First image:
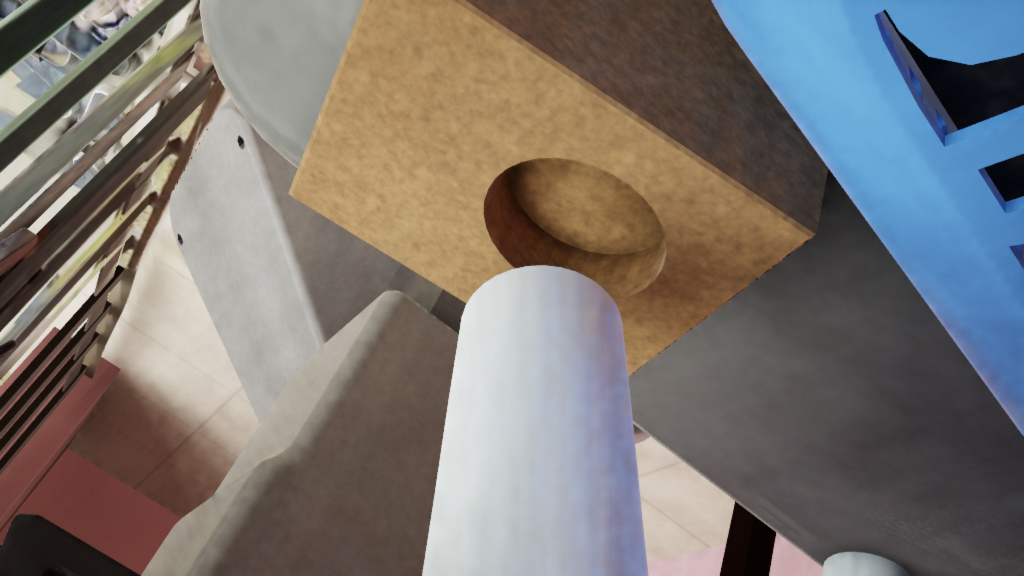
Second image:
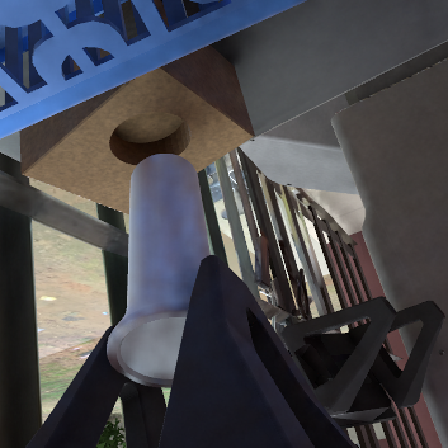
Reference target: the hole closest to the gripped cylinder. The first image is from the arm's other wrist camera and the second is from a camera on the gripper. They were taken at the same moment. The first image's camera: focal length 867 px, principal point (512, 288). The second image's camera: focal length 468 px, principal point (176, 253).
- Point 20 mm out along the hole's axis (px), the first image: (527, 334)
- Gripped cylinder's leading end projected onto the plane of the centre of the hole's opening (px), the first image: (578, 244)
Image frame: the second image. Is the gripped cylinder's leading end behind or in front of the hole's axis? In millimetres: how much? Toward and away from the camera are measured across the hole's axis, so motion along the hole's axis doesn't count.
0.1 mm in front
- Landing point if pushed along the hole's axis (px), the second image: (156, 139)
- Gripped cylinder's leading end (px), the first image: (541, 329)
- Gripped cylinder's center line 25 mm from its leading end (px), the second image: (167, 232)
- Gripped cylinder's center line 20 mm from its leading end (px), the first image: (538, 434)
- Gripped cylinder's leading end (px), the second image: (164, 181)
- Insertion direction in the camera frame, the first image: [0.34, -0.71, 0.62]
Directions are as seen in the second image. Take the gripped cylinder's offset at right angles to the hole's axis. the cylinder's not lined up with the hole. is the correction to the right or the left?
to the left
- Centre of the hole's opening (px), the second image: (150, 141)
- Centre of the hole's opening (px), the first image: (572, 234)
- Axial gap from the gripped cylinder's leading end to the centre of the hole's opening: 17.2 mm
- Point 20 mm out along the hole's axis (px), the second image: (159, 190)
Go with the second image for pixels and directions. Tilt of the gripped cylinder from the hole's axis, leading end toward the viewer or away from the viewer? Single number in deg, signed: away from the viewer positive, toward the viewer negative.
21
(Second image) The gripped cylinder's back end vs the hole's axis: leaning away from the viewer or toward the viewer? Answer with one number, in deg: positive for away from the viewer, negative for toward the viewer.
-21
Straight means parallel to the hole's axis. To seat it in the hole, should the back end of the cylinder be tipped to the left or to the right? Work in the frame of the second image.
right
